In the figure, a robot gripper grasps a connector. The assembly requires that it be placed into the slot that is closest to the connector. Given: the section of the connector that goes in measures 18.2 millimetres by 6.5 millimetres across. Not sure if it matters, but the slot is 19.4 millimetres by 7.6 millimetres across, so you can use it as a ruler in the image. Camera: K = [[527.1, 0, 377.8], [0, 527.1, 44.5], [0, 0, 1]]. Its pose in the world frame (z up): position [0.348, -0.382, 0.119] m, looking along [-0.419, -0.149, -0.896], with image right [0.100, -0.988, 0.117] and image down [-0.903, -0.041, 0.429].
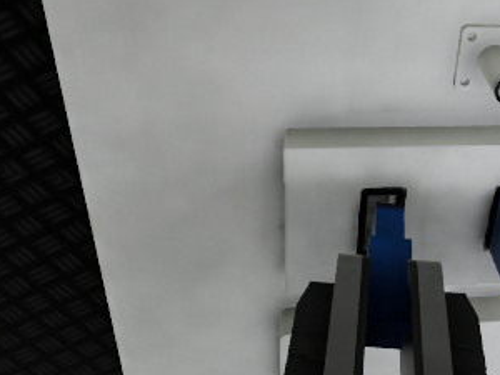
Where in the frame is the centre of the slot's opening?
[379, 224]

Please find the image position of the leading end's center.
[385, 228]

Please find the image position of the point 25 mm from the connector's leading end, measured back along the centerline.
[384, 332]

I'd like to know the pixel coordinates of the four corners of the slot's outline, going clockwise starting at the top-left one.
[367, 195], [396, 194], [391, 250], [363, 251]

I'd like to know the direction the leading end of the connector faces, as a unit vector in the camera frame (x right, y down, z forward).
[0.02, -0.55, 0.84]

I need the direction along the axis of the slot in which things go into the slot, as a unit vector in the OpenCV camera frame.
[-0.12, -0.43, 0.90]

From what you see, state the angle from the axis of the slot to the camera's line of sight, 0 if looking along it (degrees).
45 degrees

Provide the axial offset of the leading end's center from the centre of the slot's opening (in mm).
9.0 mm

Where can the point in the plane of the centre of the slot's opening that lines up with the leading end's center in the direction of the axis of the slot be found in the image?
[381, 202]

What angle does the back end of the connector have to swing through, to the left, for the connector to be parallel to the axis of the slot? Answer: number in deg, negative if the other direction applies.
-9

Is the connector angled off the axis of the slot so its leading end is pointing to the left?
No

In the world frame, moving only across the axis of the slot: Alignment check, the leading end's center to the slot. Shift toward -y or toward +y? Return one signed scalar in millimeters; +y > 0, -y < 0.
-0.4

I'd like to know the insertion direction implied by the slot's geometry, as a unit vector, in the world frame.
[0.00, 0.00, -1.00]

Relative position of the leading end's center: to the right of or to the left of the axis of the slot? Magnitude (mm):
Right, 1.3 mm

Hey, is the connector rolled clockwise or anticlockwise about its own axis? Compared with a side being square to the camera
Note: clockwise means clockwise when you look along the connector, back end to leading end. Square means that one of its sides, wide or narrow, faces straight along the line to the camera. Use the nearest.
Clockwise

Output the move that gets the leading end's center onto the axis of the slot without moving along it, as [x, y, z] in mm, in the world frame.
[-7.3, -0.4, 0.0]

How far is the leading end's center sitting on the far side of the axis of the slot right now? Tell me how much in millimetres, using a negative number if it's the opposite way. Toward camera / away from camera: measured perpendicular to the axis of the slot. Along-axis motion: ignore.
-7.2

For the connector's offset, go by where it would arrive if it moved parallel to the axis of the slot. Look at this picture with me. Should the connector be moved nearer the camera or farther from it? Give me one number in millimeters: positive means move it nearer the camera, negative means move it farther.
-7.2 mm

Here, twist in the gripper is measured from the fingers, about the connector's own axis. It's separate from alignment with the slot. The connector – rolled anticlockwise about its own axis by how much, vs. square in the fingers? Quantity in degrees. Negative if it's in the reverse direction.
-2

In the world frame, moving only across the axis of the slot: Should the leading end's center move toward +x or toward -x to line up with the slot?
-x

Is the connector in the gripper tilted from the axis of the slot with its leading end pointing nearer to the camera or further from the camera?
Nearer

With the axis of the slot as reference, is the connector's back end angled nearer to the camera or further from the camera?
Further
